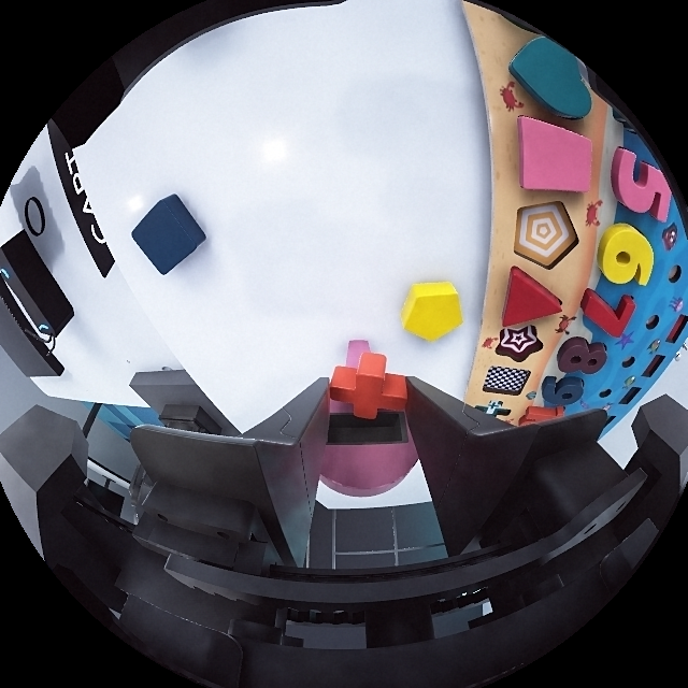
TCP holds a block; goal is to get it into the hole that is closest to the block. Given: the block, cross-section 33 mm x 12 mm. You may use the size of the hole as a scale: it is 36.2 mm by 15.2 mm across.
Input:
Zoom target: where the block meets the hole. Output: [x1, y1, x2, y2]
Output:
[290, 330, 440, 480]
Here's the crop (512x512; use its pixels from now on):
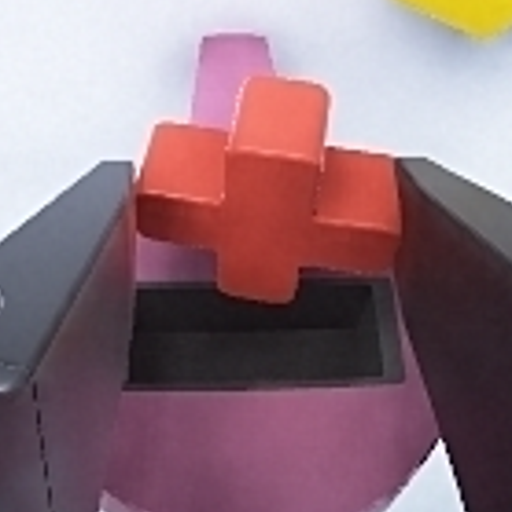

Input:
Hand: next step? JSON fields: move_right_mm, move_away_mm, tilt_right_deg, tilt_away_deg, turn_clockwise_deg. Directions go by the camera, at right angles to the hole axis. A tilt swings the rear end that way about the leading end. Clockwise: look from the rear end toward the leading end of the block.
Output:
{"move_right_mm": 0.2, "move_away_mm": -8.8, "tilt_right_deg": 0, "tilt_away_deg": 0, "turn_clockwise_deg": -12}

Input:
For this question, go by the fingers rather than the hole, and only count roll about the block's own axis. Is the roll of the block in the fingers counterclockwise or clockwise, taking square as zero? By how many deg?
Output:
12° clockwise

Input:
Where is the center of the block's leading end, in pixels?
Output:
(260, 265)

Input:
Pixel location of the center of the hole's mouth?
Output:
(251, 333)

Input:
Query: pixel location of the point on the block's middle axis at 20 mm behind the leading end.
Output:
(272, 182)

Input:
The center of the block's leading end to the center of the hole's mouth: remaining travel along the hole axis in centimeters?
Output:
0.44 cm

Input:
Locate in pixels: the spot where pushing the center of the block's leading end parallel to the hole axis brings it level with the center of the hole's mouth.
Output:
(257, 280)
